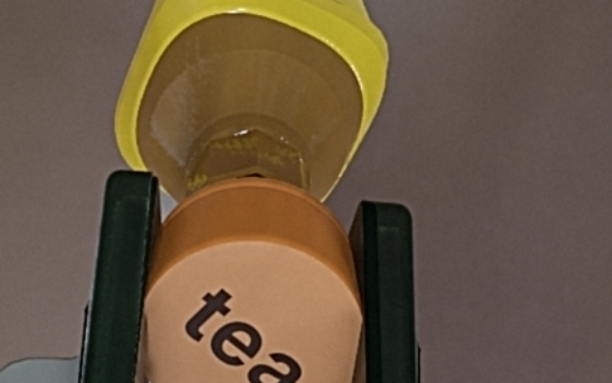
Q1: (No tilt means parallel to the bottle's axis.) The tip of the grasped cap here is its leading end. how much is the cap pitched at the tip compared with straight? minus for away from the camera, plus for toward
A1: -5°

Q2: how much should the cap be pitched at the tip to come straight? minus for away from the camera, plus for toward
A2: +5°

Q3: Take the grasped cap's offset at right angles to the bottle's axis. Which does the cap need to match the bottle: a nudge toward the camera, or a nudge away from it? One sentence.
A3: It needs a nudge away from the camera.

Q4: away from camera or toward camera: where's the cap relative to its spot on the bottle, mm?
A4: toward camera, 13.0 mm

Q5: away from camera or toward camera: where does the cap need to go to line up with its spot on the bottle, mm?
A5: away from camera, 13.0 mm
